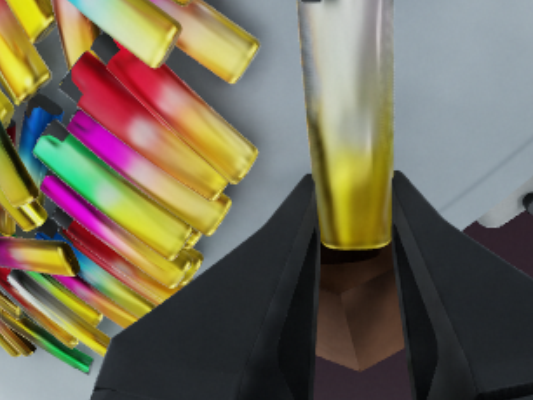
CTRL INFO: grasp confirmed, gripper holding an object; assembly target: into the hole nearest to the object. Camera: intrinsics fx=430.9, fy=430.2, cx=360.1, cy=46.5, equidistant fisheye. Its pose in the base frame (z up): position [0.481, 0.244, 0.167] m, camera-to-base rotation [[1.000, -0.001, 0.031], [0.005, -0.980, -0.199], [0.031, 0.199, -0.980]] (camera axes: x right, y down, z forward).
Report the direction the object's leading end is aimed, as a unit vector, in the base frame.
[0.04, -0.99, -0.13]
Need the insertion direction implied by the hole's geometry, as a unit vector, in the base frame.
[0.14, -0.99, 0.00]
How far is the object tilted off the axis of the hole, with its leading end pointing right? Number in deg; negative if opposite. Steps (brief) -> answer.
Leading end at [356, 239]
50 mm back along its center line: [348, 81]
If it were straight, that would be at [327, 74]
The difference has a component of 18.5 px right
At about 4.2 px/mm, that's 18.5 / 4.2 = 4.4 mm
Its tail end leans asin(4.4 / 50) = 5° that way, so its leading end points left
Answer: -5
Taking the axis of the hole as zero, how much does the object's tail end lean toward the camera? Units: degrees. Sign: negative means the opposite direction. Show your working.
If it were straight, the object would be seen about 53° from end-on
It's seen about 46° from end-on
Its tail end leans 53 - 46 = 7° toward the camera, so its leading end points away from the camera
Answer: 7
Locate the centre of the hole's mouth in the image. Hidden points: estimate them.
[342, 250]
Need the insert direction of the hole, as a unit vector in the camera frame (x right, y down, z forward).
[0.14, 0.97, 0.20]
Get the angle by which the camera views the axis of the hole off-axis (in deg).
52
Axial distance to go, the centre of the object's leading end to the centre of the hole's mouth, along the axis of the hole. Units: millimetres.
3.3 mm
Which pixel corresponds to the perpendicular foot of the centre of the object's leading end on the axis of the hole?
[340, 241]
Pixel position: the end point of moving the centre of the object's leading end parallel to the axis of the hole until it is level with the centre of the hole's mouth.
[358, 248]
